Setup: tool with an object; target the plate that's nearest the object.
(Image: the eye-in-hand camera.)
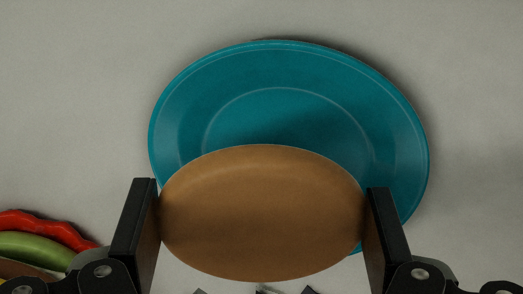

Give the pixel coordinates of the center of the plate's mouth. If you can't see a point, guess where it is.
(282, 168)
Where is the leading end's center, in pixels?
(261, 207)
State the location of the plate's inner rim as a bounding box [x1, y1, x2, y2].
[159, 56, 413, 254]
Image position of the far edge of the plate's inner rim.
(264, 251)
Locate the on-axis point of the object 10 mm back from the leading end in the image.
(261, 233)
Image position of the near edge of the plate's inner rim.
(306, 58)
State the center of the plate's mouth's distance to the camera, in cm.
21.8 cm
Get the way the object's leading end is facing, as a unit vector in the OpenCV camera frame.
[0.00, -0.76, 0.66]
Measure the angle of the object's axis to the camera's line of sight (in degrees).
54 degrees
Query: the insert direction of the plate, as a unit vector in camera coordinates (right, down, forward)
[0.16, -0.62, 0.77]
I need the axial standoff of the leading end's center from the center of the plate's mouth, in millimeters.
26.2 mm
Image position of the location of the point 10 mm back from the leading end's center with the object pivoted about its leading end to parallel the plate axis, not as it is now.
(256, 230)
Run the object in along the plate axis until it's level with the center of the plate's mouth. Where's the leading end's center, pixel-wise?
(272, 156)
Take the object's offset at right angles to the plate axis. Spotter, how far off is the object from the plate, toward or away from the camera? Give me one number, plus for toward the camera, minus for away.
+4.5 mm
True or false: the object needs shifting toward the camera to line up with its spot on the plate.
False
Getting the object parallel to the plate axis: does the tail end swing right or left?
Left
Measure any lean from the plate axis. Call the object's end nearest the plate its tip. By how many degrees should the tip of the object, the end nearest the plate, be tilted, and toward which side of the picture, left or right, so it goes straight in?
10° to the right
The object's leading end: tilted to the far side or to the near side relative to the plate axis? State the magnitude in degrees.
Near side, 9 degrees
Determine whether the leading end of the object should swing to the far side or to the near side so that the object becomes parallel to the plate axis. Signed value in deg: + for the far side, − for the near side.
9
